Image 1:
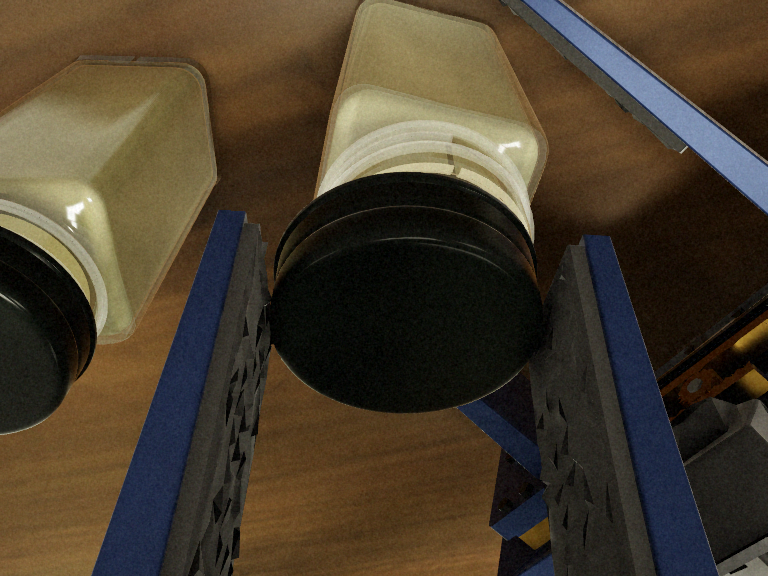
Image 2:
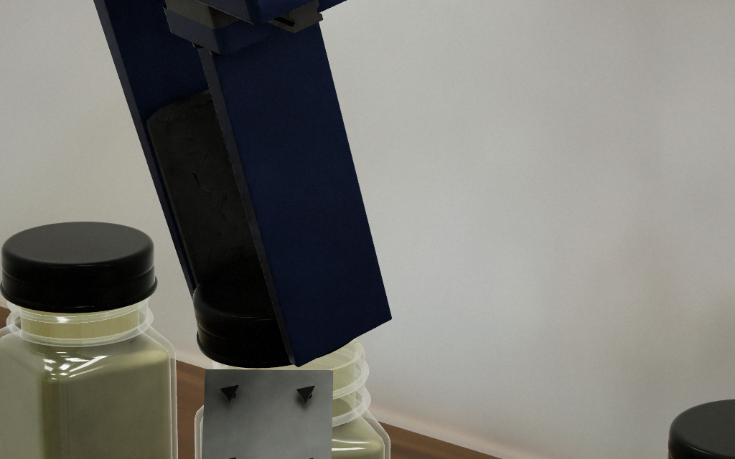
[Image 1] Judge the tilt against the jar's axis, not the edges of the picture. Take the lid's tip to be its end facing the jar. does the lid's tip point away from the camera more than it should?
no

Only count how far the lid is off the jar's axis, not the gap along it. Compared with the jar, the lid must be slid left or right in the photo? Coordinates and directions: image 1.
Right

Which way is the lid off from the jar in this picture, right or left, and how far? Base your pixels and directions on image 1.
Left, 3.2 mm

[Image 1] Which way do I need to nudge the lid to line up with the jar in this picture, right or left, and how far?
Right, 3.2 mm
